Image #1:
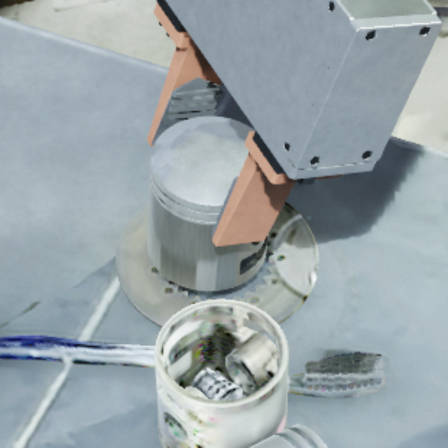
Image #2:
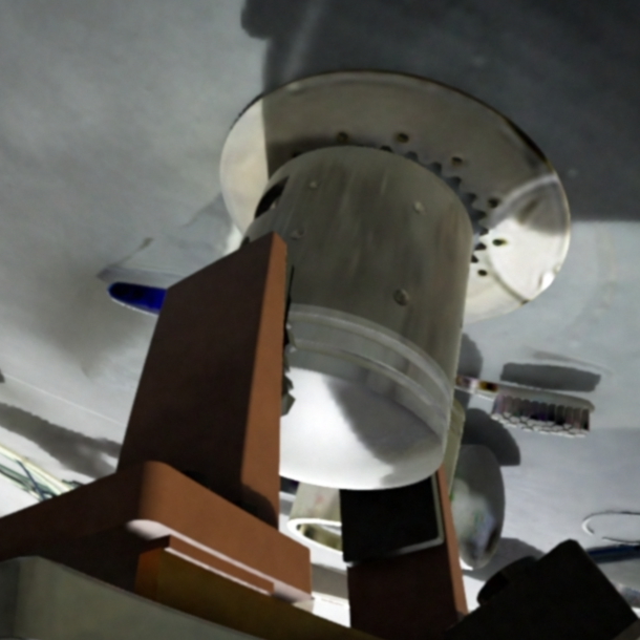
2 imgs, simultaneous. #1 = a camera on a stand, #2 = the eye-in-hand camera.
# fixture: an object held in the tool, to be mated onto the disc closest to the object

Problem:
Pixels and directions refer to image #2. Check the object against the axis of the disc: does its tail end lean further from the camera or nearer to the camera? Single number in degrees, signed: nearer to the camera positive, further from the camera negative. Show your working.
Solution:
Leading end at (364, 231)
50 mm back along its center line: (320, 395)
If it were straight, that would be at (309, 397)
The difference has a component of 4.8 px nearer to the camera
At about 1.82 px/mm, that's 4.8 / 1.82 = 2.6 mm
Its tail end leans asin(2.6 / 50) = 3° that way, so its leading end points further from the camera
Final answer: 3

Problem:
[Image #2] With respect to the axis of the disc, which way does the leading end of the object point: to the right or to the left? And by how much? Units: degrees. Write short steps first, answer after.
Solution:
Leading end at (364, 231)
50 mm back along its center line: (320, 395)
If it were straight, that would be at (309, 397)
The difference has a component of 9.8 px to the right
At about 4.54 px/mm, that's 9.8 / 4.54 = 2.2 mm
Its tail end leans asin(2.2 / 50) = 3° that way, so its leading end points to the left
Final answer: left, 3°

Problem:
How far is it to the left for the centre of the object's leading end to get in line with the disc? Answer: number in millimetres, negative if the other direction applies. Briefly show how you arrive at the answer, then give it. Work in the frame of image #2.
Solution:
Leading end at (364, 231), disc at (387, 222)
Gap along the axis ≈ 6.2 mm
Pushed straight on, it lands at (370, 214)
Its miss has a component of 19.2 px to the left
Scale that way ≈ 3.71 px/mm
Offset = 19.2 / 3.71 = 5.2 mm
Final answer: -5.2
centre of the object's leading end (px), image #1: (206, 245)
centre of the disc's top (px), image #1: (216, 257)
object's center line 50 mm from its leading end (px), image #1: (211, 174)
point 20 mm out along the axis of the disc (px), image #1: (216, 231)
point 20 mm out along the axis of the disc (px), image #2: (370, 279)
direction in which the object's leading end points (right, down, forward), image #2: [0.19, -0.85, 0.49]
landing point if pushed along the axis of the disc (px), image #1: (206, 254)

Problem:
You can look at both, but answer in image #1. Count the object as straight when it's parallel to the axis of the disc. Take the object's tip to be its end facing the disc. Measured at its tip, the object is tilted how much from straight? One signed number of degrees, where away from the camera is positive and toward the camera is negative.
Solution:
-2°

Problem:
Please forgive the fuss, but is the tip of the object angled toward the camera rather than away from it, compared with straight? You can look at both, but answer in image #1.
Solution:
Yes

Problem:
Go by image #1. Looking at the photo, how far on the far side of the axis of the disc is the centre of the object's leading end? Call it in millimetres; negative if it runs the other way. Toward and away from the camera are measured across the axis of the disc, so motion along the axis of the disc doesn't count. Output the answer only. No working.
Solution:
2.3

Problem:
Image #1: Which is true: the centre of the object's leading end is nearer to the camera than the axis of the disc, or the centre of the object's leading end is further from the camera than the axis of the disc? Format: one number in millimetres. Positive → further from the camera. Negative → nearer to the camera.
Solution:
2.3
